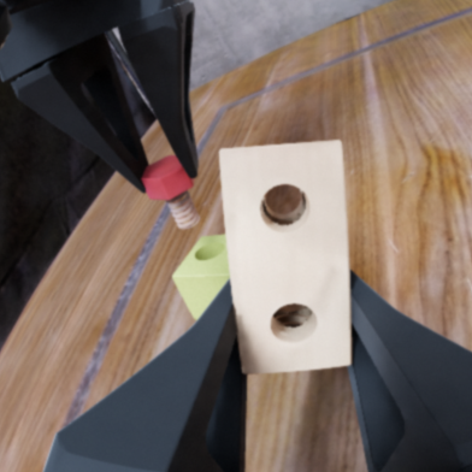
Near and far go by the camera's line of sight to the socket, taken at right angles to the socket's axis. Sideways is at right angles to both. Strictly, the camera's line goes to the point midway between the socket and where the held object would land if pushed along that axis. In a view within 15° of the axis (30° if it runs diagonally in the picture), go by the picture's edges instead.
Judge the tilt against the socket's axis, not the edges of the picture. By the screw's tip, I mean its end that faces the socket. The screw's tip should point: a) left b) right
a
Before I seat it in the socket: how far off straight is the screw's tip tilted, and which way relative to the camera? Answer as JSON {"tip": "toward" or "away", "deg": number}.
{"tip": "away", "deg": 8}
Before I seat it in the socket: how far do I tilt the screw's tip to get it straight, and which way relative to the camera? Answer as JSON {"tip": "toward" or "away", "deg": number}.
{"tip": "toward", "deg": 8}
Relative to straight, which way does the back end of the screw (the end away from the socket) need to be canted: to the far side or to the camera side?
Far side
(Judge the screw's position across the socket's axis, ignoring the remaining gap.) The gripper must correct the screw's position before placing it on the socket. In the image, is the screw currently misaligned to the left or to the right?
To the left
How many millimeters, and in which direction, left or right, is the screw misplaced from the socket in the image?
4 mm, left
